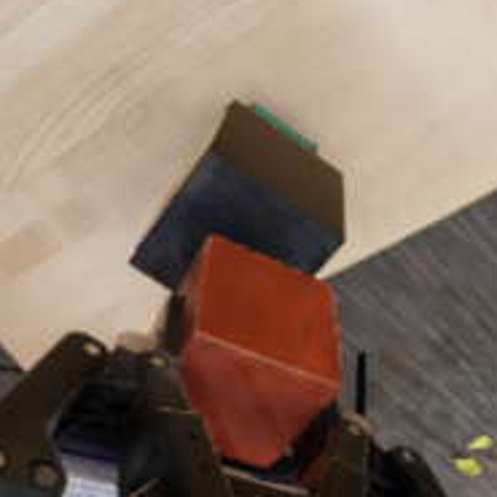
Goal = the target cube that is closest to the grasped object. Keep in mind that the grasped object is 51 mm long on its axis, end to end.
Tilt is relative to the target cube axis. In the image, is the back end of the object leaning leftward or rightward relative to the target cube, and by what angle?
Rightward, 6°
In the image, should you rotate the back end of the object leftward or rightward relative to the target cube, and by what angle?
Leftward, 6°
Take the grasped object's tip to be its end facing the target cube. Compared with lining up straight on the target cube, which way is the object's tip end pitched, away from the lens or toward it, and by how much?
Toward the lens, 3°
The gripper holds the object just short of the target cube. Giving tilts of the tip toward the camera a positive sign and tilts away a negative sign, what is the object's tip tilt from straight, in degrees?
+3°
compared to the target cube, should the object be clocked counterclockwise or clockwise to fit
clockwise
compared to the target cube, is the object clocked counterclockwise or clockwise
counterclockwise
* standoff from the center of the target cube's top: 25 mm
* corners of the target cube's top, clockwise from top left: [207, 147], [347, 241], [253, 343], [125, 263]
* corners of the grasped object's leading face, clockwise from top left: [210, 231], [333, 283], [270, 367], [158, 324]
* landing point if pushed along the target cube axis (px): [250, 270]
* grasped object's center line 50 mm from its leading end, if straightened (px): [222, 398]
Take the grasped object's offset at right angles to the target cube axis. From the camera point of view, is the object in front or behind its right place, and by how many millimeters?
Behind, 5 mm
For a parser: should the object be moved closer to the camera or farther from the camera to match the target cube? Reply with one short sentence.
It should be moved closer to the camera.
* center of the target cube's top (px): [232, 254]
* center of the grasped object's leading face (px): [243, 306]
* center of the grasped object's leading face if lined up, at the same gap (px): [222, 288]
